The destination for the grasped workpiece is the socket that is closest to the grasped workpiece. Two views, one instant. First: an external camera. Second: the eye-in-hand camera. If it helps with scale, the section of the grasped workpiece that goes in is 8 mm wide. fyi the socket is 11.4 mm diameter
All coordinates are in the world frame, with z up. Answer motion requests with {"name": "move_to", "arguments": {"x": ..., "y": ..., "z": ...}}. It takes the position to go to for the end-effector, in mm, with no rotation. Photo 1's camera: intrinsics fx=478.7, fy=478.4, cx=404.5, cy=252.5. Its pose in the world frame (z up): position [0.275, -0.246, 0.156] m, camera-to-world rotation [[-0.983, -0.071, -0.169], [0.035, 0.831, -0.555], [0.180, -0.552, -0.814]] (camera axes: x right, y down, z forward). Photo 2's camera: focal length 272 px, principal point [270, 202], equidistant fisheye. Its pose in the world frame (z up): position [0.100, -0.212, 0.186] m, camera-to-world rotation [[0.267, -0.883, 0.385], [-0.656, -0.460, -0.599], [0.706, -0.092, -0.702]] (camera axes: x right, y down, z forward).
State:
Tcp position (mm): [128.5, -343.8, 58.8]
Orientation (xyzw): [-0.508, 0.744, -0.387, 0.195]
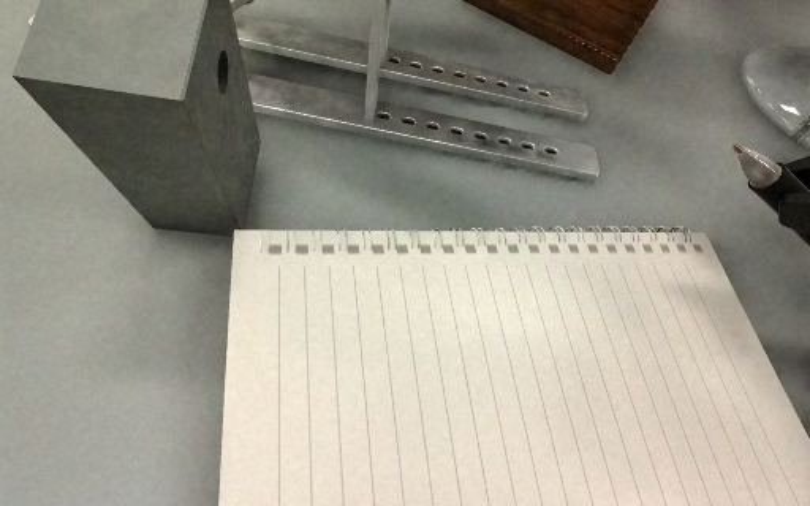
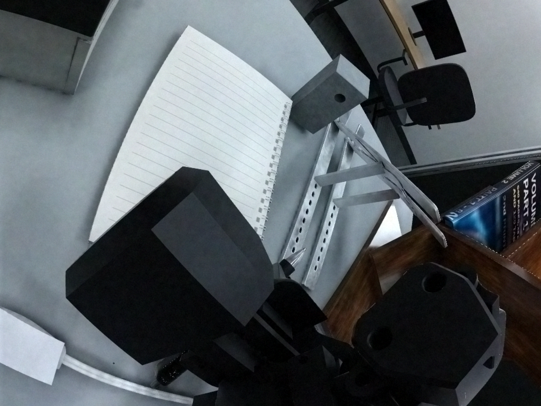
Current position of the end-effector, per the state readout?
[128.5, -343.8, 58.8]

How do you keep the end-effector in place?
{"name": "move_to", "arguments": {"x": 128.5, "y": -343.8, "z": 58.8}}
